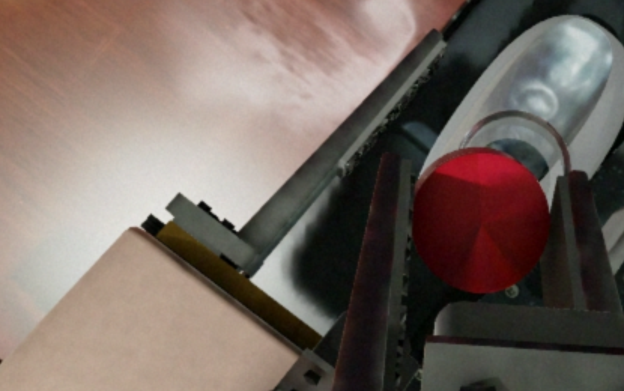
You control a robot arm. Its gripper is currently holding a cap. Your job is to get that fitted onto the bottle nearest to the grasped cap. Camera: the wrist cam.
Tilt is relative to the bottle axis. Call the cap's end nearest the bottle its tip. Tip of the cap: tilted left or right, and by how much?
Left by 8°

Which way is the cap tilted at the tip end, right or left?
Left

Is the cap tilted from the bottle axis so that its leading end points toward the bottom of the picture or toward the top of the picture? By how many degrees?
down, 4 degrees

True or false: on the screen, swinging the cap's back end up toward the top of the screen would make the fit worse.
True

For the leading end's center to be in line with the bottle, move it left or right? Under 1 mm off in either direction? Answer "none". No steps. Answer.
right

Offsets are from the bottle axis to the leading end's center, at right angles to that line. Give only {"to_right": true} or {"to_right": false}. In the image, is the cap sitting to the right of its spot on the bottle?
{"to_right": false}

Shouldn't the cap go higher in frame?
Yes

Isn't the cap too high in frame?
No
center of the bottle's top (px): (509, 179)
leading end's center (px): (476, 213)
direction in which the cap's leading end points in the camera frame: [-0.12, -0.14, 0.98]
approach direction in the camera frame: [0.03, -0.21, 0.98]
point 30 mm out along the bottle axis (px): (500, 202)

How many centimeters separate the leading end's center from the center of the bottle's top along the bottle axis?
Can't tell exactly when looking along the axis: probably 0 to 2.1 cm. A look from the side would settle it.
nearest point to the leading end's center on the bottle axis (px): (508, 183)
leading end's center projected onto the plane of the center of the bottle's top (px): (478, 209)
